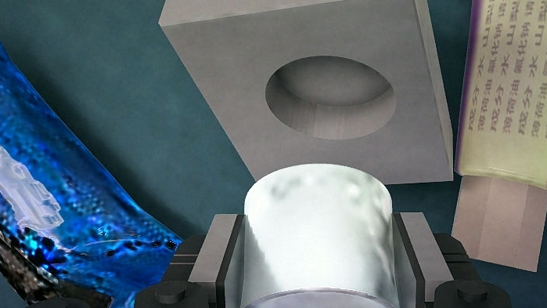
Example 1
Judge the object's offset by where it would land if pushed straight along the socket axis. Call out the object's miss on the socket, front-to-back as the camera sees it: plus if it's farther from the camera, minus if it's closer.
-6 mm
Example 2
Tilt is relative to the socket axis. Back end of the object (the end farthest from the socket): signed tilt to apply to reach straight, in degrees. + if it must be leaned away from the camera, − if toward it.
2°
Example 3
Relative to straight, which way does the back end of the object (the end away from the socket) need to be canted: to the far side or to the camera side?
Far side
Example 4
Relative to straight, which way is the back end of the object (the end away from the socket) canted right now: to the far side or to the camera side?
Camera side
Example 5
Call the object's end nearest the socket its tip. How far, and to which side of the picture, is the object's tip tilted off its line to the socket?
6° to the left
